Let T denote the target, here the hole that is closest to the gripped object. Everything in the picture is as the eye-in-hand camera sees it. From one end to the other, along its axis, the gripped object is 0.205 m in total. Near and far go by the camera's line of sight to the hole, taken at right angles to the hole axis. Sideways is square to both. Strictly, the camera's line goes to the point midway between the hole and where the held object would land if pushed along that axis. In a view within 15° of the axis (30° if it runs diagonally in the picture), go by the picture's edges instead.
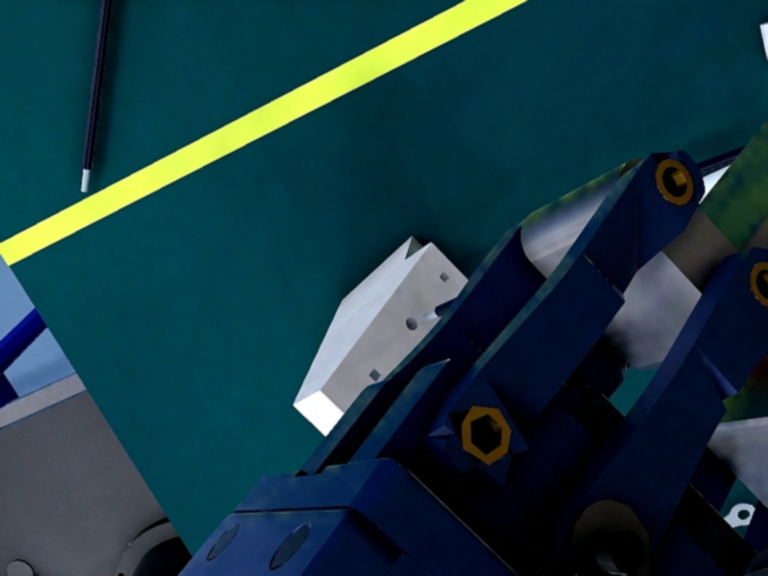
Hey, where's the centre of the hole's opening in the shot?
(411, 323)
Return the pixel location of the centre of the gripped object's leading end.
(425, 317)
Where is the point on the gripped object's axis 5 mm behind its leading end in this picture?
(432, 314)
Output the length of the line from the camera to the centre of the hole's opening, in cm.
30.0 cm
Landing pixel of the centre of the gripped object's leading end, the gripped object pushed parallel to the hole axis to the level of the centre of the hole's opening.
(421, 319)
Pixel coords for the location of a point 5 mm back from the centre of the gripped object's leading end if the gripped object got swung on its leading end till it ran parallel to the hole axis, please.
(434, 312)
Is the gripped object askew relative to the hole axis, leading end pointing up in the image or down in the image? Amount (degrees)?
3 degrees up
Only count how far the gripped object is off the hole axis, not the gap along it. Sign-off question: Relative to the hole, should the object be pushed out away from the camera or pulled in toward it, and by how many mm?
In toward the camera, 4.7 mm
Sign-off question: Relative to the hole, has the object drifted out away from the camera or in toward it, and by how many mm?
Out away from the camera, 4.7 mm
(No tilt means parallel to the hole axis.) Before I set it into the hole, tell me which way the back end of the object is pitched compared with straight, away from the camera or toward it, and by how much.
Toward the camera by 10°
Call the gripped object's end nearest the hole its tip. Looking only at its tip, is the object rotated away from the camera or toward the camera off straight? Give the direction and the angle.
Away from the camera, 10°
